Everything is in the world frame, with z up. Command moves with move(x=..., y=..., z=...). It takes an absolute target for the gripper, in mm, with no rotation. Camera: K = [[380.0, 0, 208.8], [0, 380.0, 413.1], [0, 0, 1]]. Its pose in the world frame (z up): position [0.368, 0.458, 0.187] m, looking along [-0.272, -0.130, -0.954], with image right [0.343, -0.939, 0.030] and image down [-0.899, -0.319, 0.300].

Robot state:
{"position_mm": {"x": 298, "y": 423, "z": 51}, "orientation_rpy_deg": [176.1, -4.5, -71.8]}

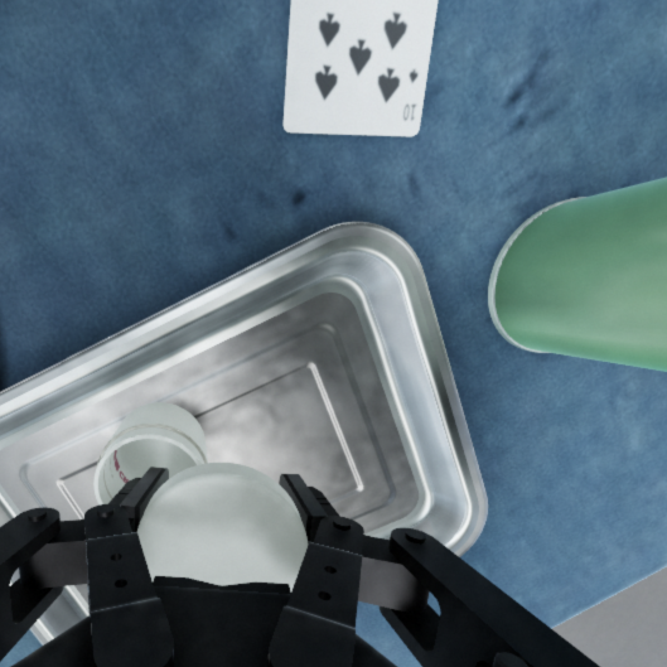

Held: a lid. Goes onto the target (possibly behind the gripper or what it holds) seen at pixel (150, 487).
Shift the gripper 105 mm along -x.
move(x=193, y=423, z=51)
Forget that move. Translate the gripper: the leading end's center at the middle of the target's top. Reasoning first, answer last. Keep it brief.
Now at {"x": 298, "y": 423, "z": 51}
Move by {"x": -7, "y": 26, "z": -30}
x: 298 - 7 = 291
y: 423 + 26 = 449
z: 51 - 30 = 21
Final answer: move(x=291, y=449, z=21)
